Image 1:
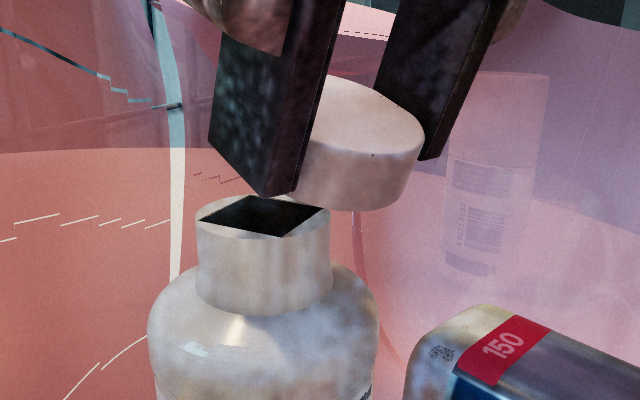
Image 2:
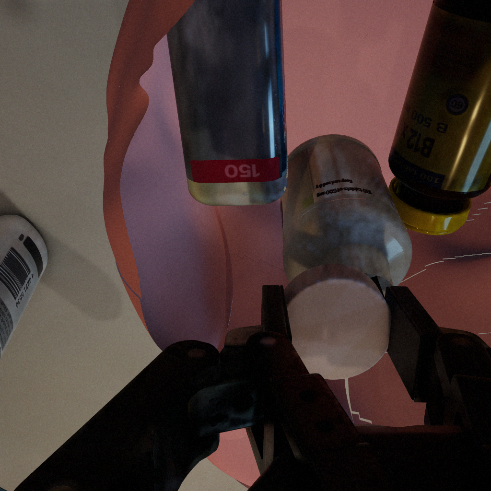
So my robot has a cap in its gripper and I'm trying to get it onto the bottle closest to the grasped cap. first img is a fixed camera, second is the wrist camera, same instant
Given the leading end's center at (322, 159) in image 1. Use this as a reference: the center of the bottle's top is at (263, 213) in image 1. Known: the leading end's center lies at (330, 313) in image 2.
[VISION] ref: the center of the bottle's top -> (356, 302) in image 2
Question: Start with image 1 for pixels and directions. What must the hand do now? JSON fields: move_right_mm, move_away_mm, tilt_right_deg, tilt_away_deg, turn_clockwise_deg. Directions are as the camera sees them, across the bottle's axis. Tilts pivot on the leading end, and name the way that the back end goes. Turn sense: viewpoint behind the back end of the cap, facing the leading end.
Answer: {"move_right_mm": -13.4, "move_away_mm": -2.9, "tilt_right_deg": -13, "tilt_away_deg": 16, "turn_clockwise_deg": 0}
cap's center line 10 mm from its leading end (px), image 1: (334, 119)
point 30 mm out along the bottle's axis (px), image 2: (371, 365)
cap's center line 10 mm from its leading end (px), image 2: (334, 326)
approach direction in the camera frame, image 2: [0.01, -0.63, 0.78]
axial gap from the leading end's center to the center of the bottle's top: 12 mm
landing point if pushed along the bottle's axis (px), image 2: (326, 291)
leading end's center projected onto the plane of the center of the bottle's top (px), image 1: (322, 208)
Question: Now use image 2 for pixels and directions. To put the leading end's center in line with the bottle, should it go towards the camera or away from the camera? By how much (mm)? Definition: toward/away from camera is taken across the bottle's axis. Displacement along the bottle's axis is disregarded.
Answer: 9 mm away
